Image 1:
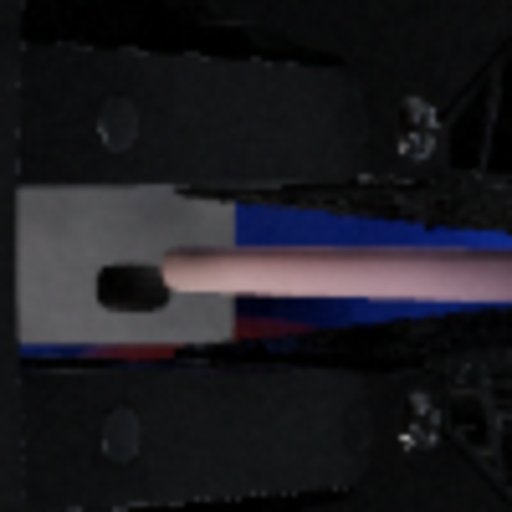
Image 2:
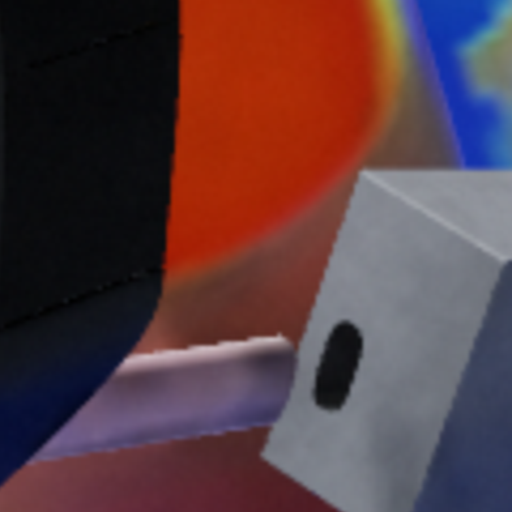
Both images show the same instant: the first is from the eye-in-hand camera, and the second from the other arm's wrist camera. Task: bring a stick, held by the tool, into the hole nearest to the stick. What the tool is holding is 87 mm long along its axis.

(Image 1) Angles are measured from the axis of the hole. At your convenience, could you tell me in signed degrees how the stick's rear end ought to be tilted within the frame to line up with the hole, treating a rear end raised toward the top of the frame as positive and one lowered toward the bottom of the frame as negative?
-2°
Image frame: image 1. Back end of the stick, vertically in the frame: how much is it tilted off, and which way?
2°, up
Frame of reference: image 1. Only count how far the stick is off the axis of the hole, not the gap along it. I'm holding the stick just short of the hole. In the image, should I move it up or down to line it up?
down
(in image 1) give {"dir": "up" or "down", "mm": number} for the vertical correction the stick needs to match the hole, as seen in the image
{"dir": "down", "mm": 3}
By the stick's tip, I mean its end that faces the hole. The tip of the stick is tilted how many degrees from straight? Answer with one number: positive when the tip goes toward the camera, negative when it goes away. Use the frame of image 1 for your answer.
+3°
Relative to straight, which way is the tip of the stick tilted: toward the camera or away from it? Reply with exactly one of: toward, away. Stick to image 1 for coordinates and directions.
toward
